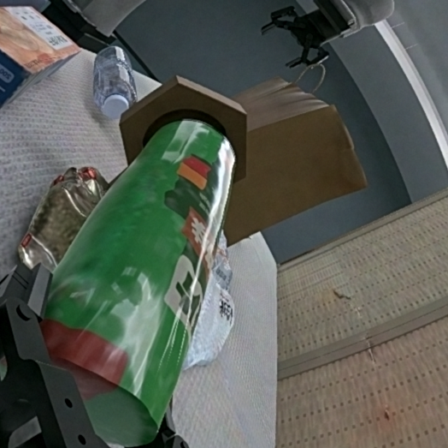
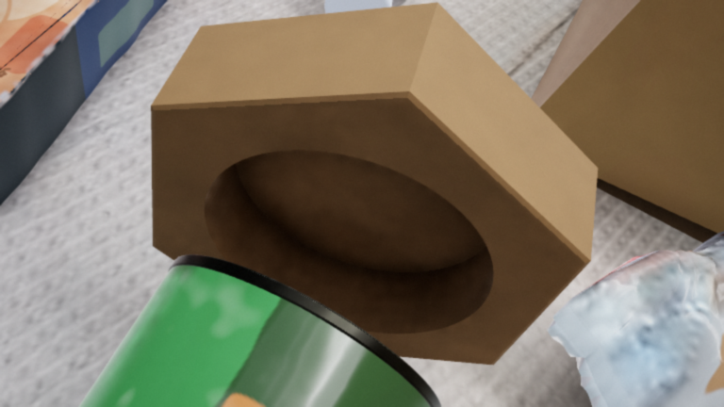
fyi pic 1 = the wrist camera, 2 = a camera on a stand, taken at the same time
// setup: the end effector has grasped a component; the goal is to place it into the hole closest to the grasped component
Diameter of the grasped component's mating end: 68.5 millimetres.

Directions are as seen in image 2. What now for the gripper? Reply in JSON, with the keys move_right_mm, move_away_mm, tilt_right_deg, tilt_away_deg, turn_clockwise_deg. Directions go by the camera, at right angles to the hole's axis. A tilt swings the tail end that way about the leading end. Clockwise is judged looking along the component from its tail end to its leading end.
{"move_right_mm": 2.4, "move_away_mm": 2.4, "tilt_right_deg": 11, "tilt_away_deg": -12, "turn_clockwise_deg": 0}
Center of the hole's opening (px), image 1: (186, 150)
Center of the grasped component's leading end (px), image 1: (190, 161)
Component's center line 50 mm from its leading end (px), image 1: (175, 191)
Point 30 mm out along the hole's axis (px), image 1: (190, 166)
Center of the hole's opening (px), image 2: (344, 254)
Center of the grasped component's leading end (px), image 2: (304, 342)
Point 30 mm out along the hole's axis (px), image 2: (309, 360)
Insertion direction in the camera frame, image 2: [0.25, -0.76, 0.61]
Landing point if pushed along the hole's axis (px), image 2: (337, 246)
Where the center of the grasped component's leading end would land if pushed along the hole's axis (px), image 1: (187, 146)
